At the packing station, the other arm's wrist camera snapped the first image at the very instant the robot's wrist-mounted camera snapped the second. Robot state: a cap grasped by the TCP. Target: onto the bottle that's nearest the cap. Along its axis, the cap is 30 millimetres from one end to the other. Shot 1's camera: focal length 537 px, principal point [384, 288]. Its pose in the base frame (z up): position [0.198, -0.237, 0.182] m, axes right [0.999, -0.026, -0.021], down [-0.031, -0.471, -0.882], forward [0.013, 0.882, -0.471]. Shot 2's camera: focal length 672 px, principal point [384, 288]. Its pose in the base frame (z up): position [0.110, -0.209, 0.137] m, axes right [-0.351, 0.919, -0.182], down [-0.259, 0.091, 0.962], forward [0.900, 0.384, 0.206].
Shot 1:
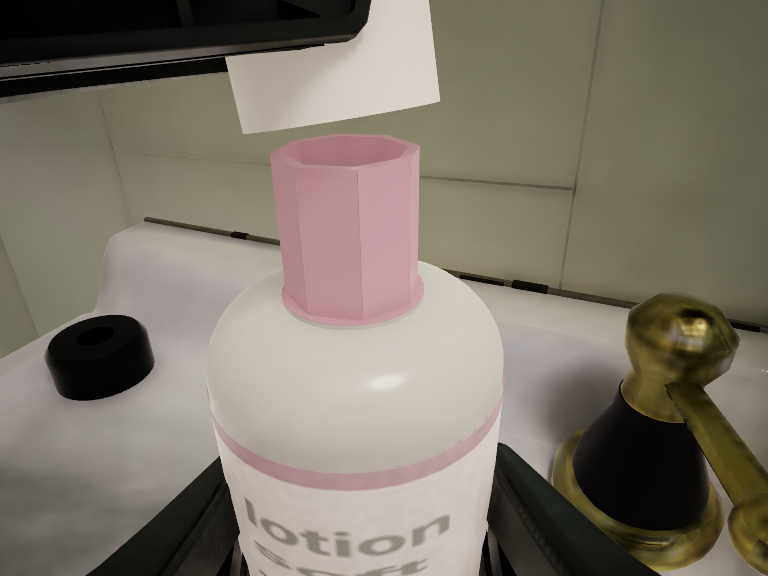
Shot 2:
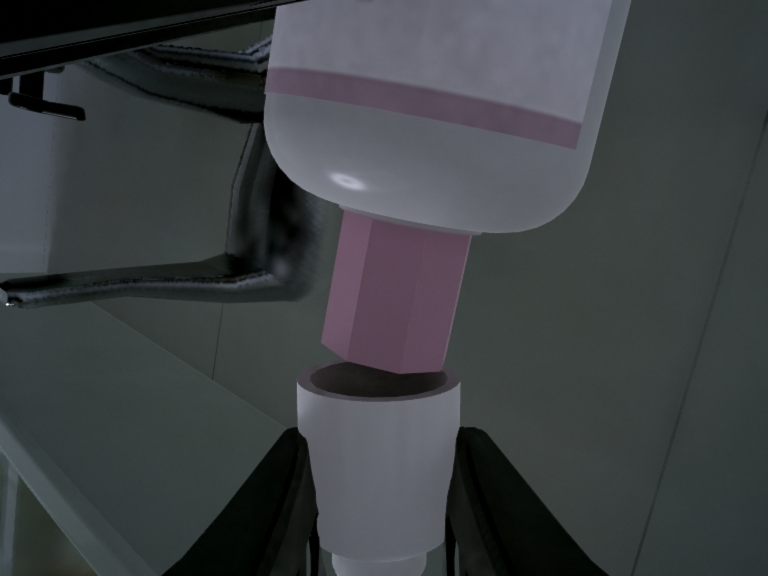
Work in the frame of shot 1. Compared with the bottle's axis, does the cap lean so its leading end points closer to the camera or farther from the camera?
closer
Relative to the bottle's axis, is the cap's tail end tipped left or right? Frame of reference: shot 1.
left
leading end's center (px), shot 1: [341, 116]
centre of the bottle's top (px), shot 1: [345, 149]
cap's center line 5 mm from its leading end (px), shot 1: [334, 72]
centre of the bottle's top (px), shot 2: [384, 350]
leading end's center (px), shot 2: [378, 376]
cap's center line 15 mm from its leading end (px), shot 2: [379, 474]
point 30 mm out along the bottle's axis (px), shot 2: [349, 534]
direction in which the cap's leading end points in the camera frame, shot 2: [0.00, -0.99, -0.14]
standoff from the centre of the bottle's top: 4.0 mm
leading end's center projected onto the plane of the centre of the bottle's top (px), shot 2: [383, 350]
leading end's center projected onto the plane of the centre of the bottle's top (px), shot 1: [343, 149]
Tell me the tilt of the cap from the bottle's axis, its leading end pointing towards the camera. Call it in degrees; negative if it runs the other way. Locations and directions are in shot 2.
-3
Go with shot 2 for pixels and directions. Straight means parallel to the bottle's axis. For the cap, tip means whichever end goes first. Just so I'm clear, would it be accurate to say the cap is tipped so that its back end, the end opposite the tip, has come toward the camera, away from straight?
Yes
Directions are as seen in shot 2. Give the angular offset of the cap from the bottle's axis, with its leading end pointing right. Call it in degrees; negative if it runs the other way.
-11
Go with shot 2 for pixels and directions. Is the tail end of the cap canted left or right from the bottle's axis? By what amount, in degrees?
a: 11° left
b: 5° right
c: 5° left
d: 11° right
d
